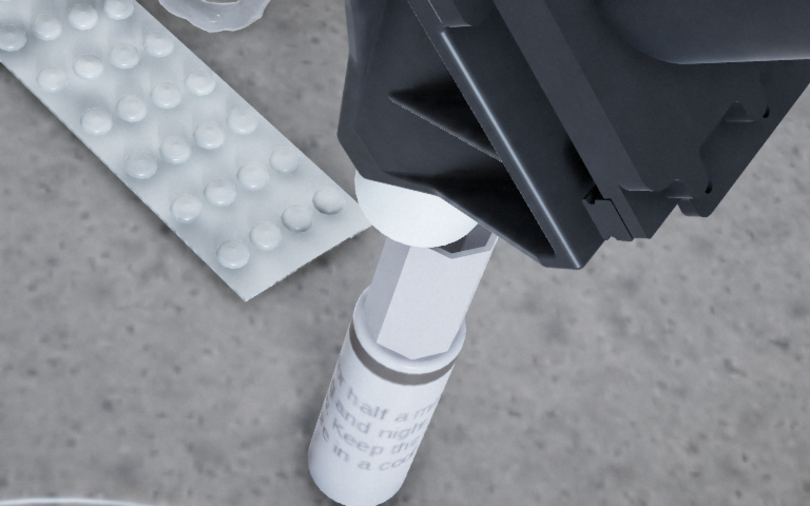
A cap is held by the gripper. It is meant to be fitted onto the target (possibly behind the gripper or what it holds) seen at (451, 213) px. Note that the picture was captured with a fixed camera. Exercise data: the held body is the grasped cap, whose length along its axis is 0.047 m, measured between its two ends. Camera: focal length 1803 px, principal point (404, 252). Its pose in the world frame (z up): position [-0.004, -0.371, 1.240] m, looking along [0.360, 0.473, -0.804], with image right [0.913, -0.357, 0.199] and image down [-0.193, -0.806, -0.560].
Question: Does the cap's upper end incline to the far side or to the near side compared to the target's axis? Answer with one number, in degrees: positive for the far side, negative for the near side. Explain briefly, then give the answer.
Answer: If it were straight, the cap would be seen about 38° from end-on
It's seen about 32° from end-on
Its upper end leans 38 - 32 = 6° to the near side, so its leading end points to the far side
=> -6
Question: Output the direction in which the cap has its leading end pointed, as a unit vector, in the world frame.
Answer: [0.08, 0.07, -0.99]
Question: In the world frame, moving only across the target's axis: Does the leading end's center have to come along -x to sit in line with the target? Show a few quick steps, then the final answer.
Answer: Move right ≈ 8.2 mm, along [0.79, -0.61, 0.00]
Move to the far side ≈ 0.6 mm, along [0.61, 0.79, 0.00]
x: 8.2 × 0.79 + 0.6 × 0.61 = 6.8 mm
=> No
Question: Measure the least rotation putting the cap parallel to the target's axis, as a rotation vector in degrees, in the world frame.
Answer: [-4, 5, 0]
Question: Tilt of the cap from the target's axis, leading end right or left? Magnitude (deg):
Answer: 1° right
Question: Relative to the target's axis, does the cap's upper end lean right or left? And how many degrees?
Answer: 1° left
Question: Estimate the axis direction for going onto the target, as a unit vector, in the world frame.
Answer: [0.00, 0.00, -1.00]
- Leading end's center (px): (419, 192)
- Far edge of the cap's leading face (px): (438, 141)
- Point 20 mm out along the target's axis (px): (471, 160)
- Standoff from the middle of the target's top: 4.0 mm
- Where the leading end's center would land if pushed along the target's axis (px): (416, 203)
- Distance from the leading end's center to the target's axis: 8.2 mm
